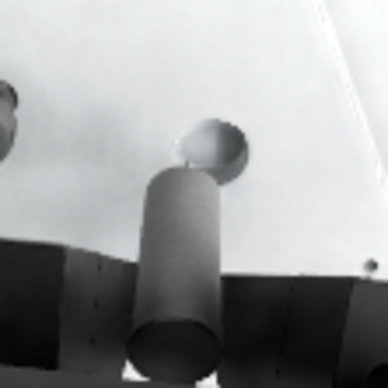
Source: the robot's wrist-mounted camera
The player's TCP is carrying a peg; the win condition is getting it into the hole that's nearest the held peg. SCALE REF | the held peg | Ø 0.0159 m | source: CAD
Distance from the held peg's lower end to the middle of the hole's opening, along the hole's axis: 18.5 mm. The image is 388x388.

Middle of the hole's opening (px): [211, 154]
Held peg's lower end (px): [182, 197]
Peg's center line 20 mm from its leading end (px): [179, 252]
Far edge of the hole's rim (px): [211, 186]
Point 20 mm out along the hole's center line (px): [212, 201]
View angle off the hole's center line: 30 degrees
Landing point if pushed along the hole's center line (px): [183, 153]
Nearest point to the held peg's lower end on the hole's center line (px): [212, 197]
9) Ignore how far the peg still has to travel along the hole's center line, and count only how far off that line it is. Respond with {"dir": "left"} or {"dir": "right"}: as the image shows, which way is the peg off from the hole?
{"dir": "left"}
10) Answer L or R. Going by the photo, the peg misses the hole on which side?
L
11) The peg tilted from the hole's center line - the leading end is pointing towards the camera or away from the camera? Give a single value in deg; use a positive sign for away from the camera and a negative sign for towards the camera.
0
